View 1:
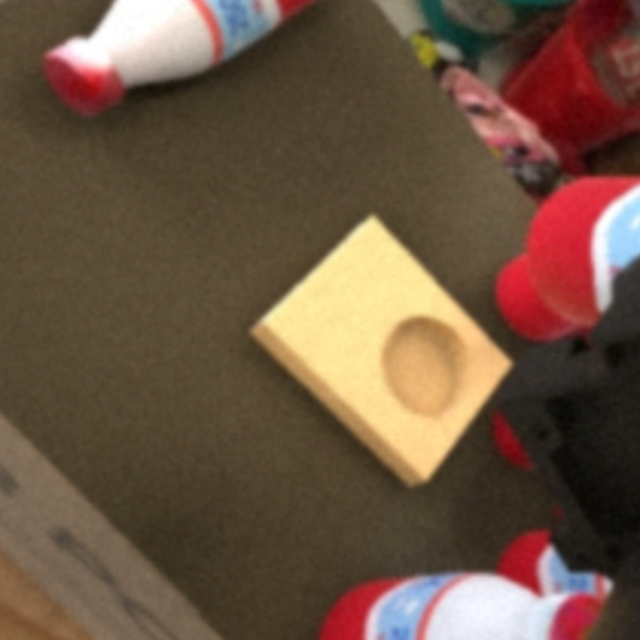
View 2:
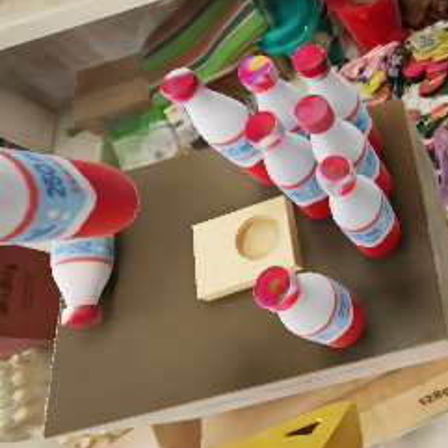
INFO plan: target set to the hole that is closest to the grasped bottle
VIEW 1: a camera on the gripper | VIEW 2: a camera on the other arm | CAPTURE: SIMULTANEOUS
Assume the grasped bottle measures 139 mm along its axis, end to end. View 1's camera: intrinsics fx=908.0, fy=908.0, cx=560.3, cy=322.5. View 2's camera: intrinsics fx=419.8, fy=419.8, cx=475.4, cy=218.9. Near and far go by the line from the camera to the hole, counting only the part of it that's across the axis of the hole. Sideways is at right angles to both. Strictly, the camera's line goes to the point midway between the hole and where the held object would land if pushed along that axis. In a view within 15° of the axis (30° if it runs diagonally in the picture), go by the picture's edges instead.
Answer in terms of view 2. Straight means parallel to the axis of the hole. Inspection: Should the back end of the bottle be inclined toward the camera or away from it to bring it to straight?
The back end should be inclined 25° away from the camera.
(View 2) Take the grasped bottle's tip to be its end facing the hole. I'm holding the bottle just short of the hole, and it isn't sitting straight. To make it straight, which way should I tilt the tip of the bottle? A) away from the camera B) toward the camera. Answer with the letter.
B
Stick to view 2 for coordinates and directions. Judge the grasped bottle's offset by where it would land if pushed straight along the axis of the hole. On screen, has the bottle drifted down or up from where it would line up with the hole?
Down
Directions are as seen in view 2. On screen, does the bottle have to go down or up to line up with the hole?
Up
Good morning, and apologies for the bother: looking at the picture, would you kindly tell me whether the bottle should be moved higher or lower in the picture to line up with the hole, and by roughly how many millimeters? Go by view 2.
Higher, by 23.2 mm
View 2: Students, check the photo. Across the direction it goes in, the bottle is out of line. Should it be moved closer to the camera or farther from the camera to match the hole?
Closer
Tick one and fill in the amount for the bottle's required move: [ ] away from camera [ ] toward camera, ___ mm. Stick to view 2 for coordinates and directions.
Toward camera, 3.1 mm
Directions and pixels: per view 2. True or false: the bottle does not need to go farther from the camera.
True
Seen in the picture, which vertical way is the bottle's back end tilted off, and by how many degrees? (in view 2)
Down, 12°
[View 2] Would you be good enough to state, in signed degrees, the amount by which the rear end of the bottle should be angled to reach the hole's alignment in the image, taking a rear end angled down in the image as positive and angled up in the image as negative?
-12°
